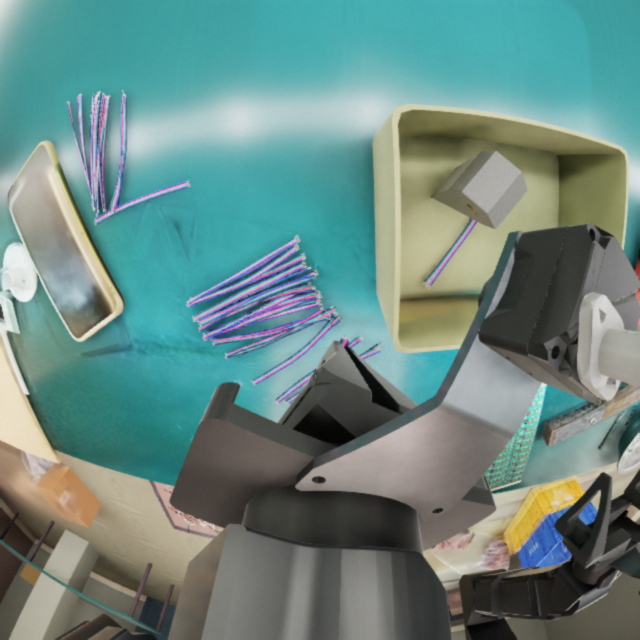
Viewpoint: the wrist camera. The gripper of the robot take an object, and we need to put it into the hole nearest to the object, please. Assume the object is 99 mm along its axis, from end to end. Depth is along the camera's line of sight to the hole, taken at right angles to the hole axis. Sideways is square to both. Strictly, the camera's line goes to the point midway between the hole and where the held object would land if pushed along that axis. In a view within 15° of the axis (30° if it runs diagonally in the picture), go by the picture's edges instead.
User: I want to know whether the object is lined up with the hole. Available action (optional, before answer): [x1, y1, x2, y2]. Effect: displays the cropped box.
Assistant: [280, 110, 550, 380]
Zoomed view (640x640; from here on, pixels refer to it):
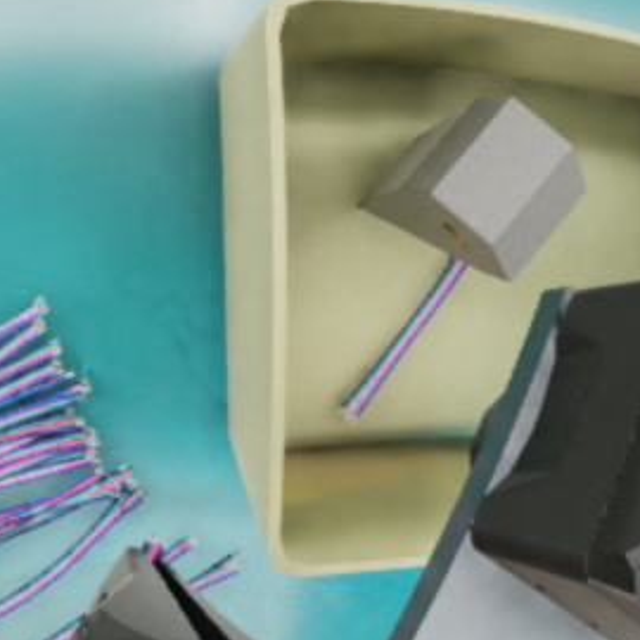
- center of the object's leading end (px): [160, 537]
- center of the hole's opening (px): [455, 234]
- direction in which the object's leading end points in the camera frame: [0.50, -0.84, -0.21]
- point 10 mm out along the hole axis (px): [426, 268]
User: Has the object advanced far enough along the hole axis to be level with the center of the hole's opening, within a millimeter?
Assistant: no
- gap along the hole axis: 94.6 mm
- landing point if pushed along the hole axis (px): [438, 223]
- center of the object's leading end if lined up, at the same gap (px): [171, 553]
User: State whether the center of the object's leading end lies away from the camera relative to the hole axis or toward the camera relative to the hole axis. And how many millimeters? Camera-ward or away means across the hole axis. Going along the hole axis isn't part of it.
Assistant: Hard to tell from this view: probably between 4.0 mm toward and 6.0 mm away. I'd look again from closer, or from another side.
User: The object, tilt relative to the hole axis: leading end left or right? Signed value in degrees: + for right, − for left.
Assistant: -10
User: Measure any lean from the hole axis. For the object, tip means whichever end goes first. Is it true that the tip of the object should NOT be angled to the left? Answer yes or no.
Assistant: yes
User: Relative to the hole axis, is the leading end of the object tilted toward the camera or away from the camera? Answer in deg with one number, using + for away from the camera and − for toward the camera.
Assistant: 7
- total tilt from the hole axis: 13 deg
